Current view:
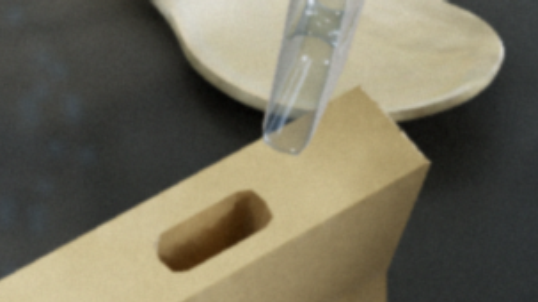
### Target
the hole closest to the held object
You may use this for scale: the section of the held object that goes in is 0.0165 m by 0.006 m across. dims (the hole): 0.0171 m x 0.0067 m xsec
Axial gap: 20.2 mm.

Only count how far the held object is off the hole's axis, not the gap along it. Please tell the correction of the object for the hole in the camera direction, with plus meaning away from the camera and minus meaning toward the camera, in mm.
-8.3 mm
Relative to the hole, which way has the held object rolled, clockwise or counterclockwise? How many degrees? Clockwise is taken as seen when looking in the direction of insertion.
counterclockwise, 33 degrees
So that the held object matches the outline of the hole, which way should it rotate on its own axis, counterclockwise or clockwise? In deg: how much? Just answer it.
clockwise, 33 degrees
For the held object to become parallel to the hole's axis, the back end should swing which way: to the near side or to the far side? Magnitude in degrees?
far side, 8 degrees
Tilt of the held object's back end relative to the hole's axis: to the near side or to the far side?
near side
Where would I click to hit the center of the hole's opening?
[213, 230]
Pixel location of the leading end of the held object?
[301, 103]
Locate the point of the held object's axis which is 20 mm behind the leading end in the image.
[324, 20]
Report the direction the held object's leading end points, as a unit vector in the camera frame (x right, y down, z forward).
[0.05, 0.33, 0.94]
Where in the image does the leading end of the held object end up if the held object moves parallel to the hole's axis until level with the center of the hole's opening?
[279, 190]
